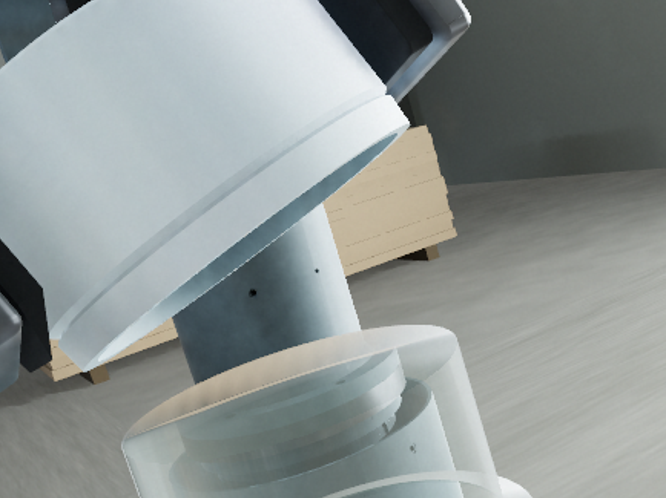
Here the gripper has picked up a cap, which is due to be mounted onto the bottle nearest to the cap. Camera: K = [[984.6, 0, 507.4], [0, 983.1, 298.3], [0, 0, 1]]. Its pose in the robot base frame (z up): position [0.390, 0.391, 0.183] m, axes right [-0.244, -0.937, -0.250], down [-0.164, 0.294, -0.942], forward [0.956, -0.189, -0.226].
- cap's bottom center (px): (253, 245)
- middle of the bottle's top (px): (294, 384)
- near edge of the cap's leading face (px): (237, 240)
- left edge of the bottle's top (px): (121, 440)
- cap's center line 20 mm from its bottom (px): (111, 71)
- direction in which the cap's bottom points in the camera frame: [0.61, 0.78, 0.14]
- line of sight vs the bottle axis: 76°
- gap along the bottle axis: 14 mm
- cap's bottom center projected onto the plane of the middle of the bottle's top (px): (298, 383)
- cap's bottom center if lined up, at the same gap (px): (249, 246)
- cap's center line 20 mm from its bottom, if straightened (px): (184, 31)

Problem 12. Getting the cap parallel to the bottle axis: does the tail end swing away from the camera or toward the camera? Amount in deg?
toward, 9°

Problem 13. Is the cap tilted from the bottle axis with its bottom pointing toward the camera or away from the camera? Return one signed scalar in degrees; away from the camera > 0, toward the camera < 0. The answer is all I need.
-9

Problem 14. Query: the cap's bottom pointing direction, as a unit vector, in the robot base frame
[-0.14, -0.37, -0.92]

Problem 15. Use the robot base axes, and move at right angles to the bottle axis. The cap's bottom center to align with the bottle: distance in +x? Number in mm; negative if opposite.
0

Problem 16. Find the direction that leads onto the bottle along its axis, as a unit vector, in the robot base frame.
[0.00, 0.00, -1.00]
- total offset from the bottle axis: 0 mm
